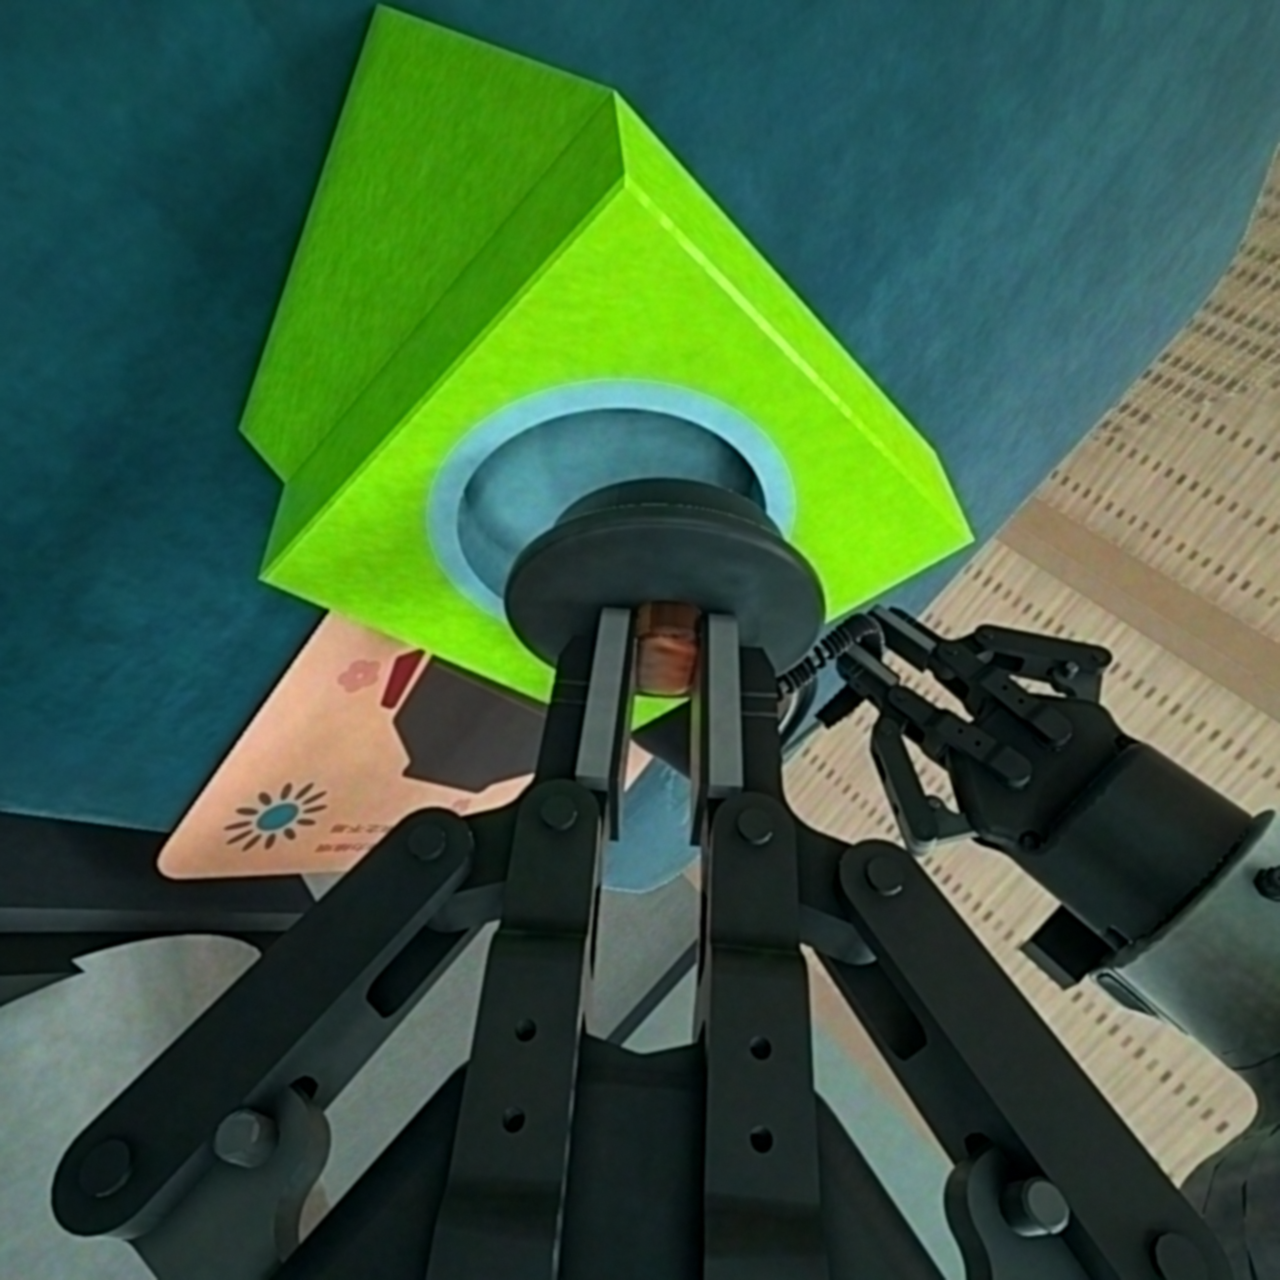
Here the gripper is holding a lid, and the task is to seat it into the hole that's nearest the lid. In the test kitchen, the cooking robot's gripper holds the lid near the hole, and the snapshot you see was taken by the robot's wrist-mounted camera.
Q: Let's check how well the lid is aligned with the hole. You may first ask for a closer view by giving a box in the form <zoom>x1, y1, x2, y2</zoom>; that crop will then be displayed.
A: <zoom>370, 170, 1000, 800</zoom>
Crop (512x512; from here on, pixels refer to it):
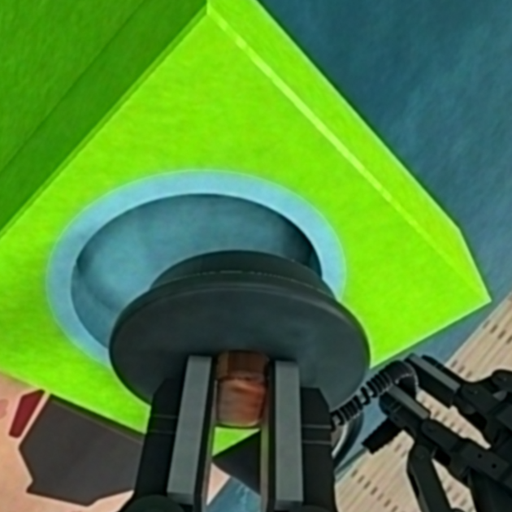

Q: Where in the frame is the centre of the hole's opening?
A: (198, 297)

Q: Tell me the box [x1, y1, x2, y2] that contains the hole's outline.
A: [70, 193, 322, 372]

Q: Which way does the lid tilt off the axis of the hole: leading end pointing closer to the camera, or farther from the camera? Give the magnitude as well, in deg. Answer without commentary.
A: 4° closer

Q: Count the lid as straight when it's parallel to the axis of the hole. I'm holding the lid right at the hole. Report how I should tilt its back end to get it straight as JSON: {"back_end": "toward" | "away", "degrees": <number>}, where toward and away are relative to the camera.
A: {"back_end": "toward", "degrees": 4}

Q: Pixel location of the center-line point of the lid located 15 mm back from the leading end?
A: (238, 367)

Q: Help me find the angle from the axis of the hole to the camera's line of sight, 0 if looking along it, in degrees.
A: 46

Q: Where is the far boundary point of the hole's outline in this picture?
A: (208, 371)

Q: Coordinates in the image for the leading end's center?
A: (240, 317)

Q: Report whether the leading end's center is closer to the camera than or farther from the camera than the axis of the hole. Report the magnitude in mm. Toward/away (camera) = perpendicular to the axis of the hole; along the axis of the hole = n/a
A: 4 mm farther

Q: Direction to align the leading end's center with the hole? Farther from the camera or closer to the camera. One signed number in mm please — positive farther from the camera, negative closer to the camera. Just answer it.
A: -4

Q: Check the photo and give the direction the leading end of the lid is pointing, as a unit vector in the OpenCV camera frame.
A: [0.06, -0.85, 0.53]

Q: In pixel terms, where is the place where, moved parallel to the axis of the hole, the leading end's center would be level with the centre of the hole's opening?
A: (239, 302)

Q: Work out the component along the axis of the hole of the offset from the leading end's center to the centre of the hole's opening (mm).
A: 5

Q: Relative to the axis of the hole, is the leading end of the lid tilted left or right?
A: right

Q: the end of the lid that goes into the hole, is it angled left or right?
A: right
